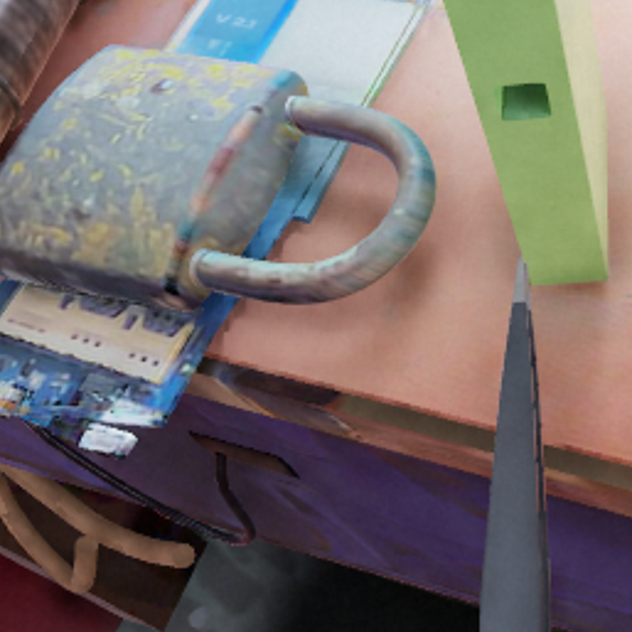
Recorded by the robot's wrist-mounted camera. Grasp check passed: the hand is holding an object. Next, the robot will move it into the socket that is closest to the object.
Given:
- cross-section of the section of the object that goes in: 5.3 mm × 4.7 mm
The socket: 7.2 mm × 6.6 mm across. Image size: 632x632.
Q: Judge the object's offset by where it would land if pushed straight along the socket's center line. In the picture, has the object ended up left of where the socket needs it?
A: No
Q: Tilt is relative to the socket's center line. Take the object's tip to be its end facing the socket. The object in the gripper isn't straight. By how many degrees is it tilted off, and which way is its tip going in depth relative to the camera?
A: 5°, tip toward the camera
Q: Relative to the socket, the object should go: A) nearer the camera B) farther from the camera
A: A
